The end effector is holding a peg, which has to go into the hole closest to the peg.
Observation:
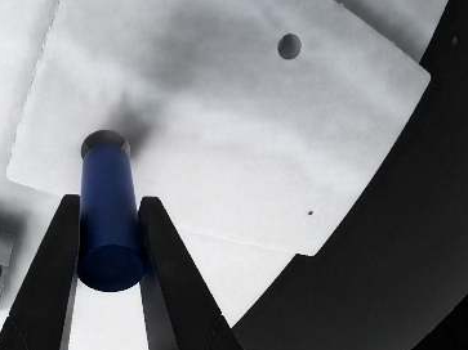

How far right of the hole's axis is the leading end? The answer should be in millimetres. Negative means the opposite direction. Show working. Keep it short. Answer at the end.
Leading end at x=106, y=164, hole at x=105, y=151
Gap along the axis ≈ 5.1 mm
Pushed straight in, it lands at x=106, y=157
Its miss has a component of 0.3 px right
Scale that way ≈ 2.88 px/mm
Offset = 0.3 / 2.88 = 0.1 mm
Answer: 0.1
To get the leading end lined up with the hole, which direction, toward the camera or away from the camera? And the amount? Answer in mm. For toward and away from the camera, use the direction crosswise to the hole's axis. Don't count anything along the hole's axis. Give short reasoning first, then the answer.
Leading end at x=106, y=164, hole at x=105, y=151
Gap along the axis ≈ 5.1 mm
Pushed straight in, it lands at x=106, y=157
Its miss has a component of 5.2 px away from the camera
Scale that way ≈ 2.49 px/mm
Offset = 5.2 / 2.49 = 2.1 mm
Answer: 2.1 mm toward
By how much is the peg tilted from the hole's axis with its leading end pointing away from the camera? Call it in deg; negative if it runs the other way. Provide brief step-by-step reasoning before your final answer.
If it were straight, the peg would be seen about 31° from end-on
It's seen about 30° from end-on
Its rear end leans 31 - 30 = 1° toward the camera, so its leading end points away from the camera
Answer: 1
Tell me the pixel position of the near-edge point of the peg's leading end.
x=105, y=143
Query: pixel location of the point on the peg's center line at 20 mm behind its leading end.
x=107, y=199
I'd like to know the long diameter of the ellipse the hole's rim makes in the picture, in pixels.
49
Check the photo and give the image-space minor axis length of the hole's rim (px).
42
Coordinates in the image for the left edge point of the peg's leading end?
x=82, y=165
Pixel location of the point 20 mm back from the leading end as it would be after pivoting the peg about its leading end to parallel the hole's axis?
x=107, y=200
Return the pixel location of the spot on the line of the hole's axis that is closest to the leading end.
x=105, y=159
